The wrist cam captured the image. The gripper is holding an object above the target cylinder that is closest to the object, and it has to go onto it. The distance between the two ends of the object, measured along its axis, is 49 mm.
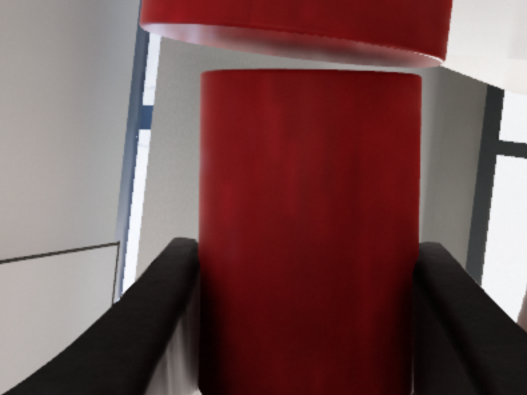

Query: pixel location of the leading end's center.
(311, 73)
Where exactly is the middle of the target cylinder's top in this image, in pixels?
(293, 48)
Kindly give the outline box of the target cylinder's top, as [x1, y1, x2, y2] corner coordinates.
[138, 23, 444, 68]
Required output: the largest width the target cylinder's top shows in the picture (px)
309
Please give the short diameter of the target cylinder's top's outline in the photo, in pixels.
26
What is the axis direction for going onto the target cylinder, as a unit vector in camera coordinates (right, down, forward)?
[0.12, -0.99, -0.02]
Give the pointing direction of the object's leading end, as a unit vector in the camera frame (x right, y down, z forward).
[0.02, -1.00, -0.03]
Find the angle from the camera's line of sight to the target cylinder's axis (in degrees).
85
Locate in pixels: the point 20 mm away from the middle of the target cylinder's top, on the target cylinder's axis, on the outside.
(278, 181)
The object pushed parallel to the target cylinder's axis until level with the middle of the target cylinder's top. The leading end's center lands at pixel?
(313, 54)
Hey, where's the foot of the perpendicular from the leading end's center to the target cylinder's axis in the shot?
(291, 69)
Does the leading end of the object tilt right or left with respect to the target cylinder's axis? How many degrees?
6° left
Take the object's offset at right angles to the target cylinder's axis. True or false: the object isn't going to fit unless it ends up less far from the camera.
True
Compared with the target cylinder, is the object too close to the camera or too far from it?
Too far
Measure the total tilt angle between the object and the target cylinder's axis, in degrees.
6
